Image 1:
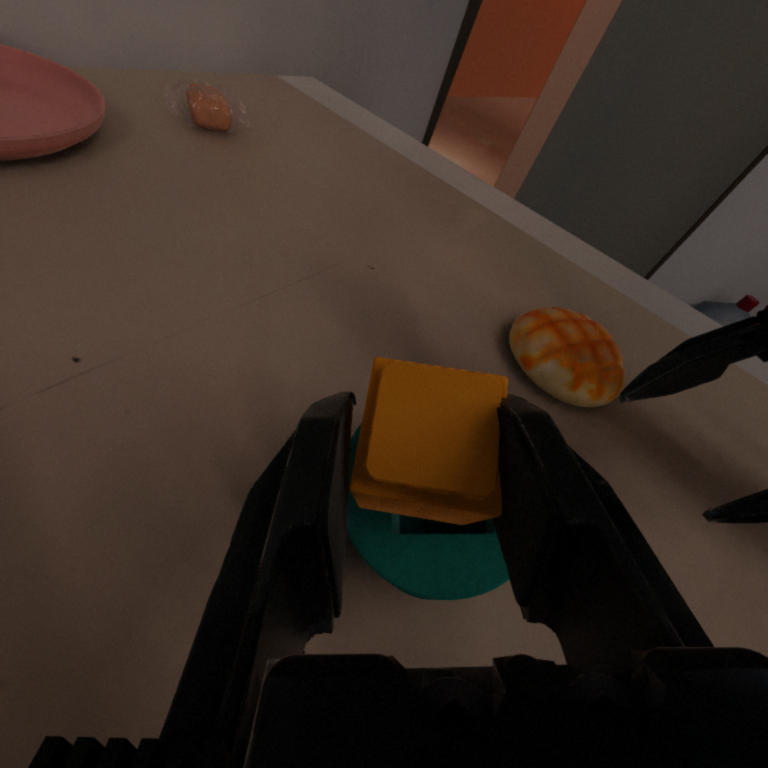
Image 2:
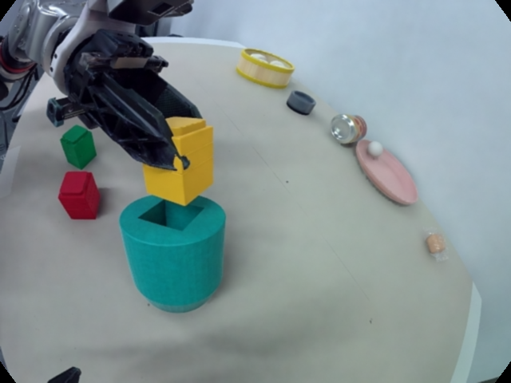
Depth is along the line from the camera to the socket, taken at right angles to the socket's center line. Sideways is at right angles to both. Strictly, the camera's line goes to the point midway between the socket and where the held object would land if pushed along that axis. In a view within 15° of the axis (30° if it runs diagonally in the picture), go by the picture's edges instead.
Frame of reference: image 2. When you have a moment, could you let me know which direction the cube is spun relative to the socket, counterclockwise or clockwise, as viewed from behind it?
Clockwise
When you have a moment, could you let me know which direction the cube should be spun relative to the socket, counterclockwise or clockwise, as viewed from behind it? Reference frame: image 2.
Counterclockwise
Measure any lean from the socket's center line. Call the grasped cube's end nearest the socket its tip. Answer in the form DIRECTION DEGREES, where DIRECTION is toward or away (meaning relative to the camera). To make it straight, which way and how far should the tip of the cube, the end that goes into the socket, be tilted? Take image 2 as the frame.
toward 6.9
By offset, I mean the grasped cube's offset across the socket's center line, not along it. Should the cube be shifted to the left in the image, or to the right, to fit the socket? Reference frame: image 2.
It should be shifted to the left.
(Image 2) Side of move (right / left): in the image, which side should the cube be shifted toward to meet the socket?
Left
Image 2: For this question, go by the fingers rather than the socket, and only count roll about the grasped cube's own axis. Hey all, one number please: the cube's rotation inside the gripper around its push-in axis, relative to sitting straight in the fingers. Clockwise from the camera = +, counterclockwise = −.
9.2°
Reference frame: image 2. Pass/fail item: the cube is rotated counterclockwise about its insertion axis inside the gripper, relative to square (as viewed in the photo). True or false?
False
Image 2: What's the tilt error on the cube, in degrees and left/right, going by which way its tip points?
5.2° right
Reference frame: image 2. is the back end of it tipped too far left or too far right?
left
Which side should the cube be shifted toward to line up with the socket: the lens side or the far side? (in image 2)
the lens side
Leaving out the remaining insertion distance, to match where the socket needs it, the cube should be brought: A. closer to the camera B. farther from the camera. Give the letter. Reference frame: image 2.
A
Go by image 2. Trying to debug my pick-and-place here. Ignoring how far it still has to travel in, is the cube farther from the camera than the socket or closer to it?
Farther
